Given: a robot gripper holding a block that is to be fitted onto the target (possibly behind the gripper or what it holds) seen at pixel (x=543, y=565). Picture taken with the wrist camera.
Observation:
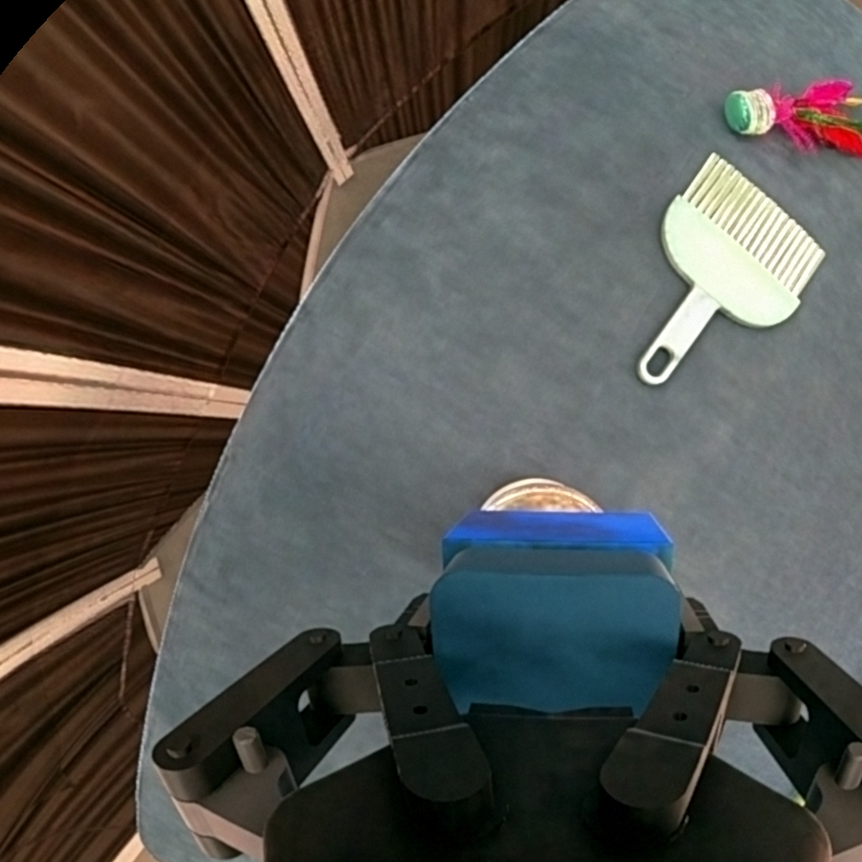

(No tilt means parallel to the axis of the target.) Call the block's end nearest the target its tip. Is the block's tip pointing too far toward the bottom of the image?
No
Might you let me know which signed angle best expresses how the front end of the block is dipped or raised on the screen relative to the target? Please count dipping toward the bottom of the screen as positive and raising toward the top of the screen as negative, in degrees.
-3.7°
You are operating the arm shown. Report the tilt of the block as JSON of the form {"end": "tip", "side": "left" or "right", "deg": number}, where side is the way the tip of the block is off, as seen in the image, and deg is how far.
{"end": "tip", "side": "right", "deg": 8.1}
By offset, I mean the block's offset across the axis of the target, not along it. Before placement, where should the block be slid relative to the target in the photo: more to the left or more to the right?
It should be slid more to the right.
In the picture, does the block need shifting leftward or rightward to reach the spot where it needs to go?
It needs shifting rightward.
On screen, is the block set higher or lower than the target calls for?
higher
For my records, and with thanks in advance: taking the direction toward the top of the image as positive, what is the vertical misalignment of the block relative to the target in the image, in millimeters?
+8.5 mm
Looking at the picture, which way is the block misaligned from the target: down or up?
Up
